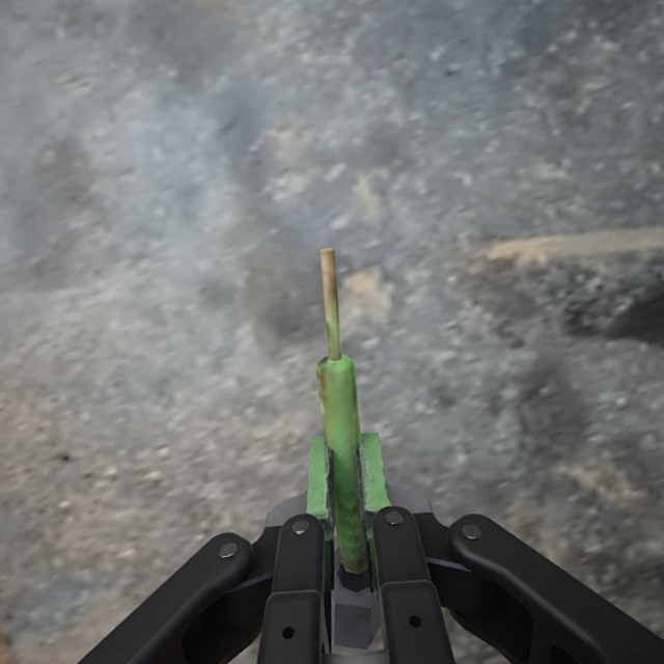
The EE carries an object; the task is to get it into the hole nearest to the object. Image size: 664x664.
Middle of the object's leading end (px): (356, 562)
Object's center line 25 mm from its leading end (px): (351, 515)
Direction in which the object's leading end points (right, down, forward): [0.10, 0.93, 0.36]
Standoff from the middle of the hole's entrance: 2.5 mm
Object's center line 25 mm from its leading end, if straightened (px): (358, 526)
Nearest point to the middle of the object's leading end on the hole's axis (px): (355, 569)
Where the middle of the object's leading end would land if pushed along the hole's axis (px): (356, 565)
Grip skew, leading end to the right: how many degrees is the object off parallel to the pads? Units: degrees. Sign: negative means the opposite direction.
0
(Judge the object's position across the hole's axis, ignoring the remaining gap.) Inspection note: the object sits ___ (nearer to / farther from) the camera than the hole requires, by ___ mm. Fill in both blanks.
Farther from, 3.2 mm
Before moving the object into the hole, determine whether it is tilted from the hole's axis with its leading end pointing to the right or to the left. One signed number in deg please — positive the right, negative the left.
7
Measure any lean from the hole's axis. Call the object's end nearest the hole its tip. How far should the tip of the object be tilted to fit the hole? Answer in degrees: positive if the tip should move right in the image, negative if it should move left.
-7°
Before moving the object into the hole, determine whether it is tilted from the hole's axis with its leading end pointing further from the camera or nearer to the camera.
Nearer
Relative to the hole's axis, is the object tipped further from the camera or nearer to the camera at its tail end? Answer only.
Further
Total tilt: 12°
